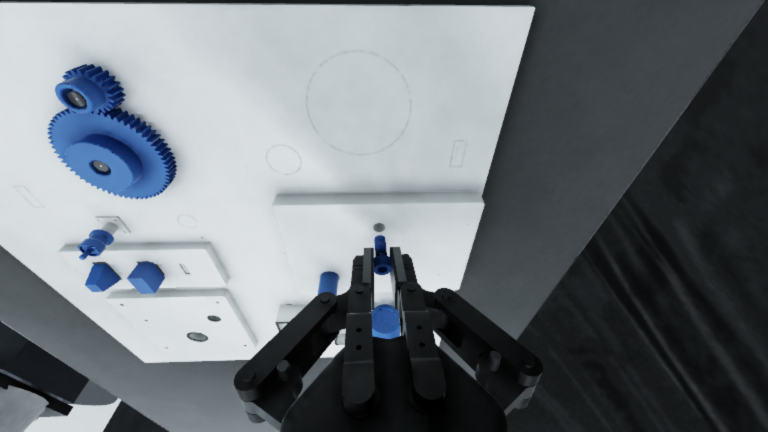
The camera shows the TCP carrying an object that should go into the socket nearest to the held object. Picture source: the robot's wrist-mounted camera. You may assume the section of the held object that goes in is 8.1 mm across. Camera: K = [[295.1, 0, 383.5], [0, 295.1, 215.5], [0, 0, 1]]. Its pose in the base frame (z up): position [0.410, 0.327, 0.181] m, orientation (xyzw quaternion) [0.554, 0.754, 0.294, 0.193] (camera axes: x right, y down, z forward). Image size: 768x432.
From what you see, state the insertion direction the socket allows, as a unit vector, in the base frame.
[0.00, 0.00, -1.00]
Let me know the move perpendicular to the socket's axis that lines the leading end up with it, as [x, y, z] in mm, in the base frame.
[-3.6, -1.3, 0.0]
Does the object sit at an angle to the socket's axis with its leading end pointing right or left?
Left
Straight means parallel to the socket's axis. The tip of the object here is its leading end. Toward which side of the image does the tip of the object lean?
Left
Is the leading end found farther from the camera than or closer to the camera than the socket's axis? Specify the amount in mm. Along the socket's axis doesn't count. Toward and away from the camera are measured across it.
4 mm farther
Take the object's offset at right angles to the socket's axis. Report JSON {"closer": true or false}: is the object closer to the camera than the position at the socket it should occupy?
{"closer": false}
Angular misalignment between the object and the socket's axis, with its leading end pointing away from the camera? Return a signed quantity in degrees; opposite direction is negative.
-3
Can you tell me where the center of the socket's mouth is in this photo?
(379, 227)
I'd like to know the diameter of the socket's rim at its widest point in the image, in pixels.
12
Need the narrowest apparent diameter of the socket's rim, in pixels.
9
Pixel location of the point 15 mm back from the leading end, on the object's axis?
(381, 254)
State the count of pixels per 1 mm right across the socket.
1.3
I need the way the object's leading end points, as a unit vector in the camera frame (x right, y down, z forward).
[-0.08, -0.69, 0.72]
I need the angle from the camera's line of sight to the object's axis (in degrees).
49
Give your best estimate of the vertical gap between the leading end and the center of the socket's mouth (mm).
8
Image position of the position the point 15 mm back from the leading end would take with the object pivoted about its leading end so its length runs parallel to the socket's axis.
(380, 253)
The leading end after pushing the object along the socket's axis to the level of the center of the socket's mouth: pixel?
(379, 231)
